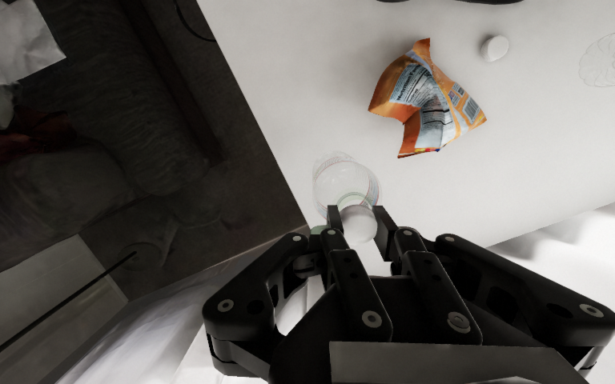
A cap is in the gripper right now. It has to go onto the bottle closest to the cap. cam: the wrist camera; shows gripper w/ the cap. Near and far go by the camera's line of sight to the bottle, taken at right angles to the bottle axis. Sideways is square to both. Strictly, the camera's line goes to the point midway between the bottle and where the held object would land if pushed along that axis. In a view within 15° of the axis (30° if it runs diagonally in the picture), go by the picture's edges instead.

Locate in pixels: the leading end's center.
[355, 220]
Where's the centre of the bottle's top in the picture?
[353, 210]
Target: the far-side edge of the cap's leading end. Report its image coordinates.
[361, 234]
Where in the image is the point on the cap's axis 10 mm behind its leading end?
[357, 229]
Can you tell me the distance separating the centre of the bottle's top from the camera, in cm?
17.8 cm
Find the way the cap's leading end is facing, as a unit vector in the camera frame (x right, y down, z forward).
[0.01, -0.50, 0.86]
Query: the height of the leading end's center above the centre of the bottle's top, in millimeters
14 mm
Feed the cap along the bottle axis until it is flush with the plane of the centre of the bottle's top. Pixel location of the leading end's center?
[351, 213]
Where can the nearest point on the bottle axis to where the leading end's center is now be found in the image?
[357, 217]
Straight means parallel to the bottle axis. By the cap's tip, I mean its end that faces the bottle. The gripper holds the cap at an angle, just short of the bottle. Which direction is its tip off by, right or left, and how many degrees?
Right, 6 degrees
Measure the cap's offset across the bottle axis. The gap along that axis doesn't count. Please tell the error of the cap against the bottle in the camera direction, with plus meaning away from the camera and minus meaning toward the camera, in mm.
+2 mm
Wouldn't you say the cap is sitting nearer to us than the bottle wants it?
No
